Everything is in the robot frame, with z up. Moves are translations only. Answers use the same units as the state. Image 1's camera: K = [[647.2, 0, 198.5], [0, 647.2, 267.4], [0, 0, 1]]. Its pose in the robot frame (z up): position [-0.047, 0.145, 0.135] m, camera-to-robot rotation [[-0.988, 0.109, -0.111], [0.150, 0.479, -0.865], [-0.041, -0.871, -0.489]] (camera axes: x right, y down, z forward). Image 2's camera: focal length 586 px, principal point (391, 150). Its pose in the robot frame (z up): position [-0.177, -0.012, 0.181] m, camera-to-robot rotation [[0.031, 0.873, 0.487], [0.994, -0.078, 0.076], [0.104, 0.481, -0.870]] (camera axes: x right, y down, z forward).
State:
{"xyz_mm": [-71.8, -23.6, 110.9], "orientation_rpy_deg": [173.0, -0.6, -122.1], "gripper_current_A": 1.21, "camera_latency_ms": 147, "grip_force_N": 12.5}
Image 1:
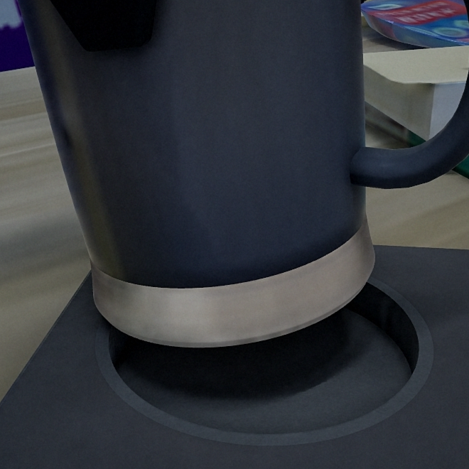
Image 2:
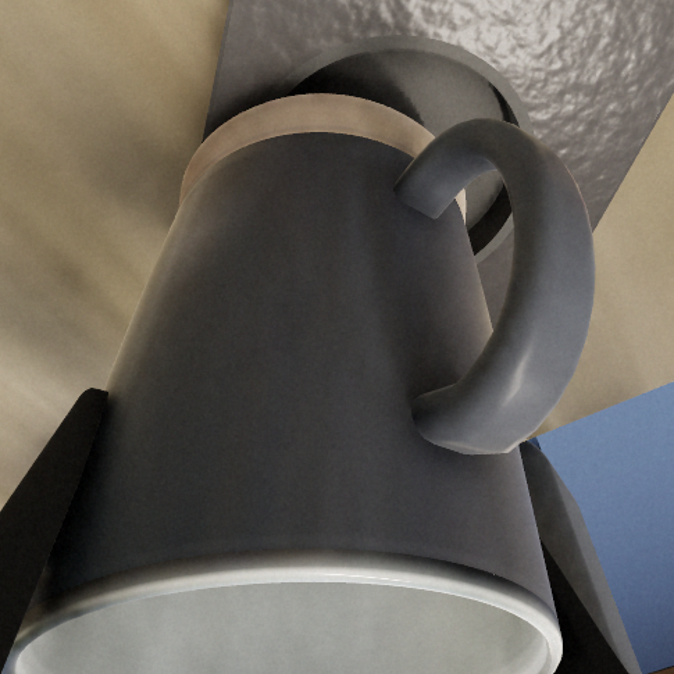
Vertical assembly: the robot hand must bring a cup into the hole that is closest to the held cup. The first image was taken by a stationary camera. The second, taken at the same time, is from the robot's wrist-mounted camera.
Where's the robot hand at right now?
[-71.8, -23.6, 110.9]
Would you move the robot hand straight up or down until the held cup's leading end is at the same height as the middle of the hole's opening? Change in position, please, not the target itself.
[0.0, 0.0, -6.6]
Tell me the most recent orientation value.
[173.0, -0.6, -122.1]
